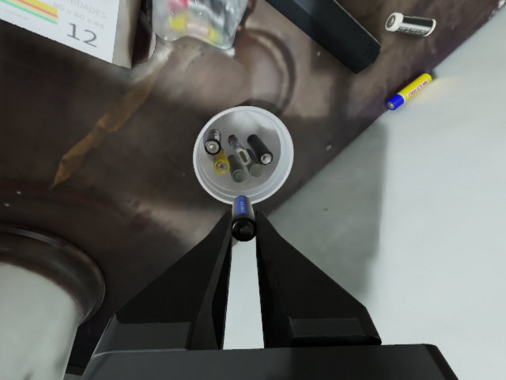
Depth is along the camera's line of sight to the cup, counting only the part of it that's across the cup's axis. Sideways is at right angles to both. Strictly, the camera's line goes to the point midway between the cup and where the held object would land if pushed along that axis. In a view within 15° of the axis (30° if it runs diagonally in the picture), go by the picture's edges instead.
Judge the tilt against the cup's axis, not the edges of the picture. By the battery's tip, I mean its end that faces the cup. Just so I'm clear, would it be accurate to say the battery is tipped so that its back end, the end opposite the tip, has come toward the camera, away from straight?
Yes

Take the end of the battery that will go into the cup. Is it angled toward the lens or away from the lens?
Away from the lens

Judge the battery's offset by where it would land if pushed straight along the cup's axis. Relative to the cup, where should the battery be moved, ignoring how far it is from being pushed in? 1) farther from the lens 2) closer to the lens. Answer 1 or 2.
2

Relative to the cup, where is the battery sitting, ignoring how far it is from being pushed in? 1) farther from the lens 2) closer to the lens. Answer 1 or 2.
1

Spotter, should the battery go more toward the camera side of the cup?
Yes

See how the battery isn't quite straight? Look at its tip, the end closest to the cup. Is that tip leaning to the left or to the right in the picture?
Right

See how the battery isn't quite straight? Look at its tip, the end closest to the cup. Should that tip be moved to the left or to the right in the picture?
Left

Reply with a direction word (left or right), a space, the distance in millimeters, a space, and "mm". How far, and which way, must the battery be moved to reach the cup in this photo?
right 17 mm

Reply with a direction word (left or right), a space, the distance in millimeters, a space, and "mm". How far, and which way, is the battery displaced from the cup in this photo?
left 17 mm

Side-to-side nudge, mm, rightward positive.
17 mm
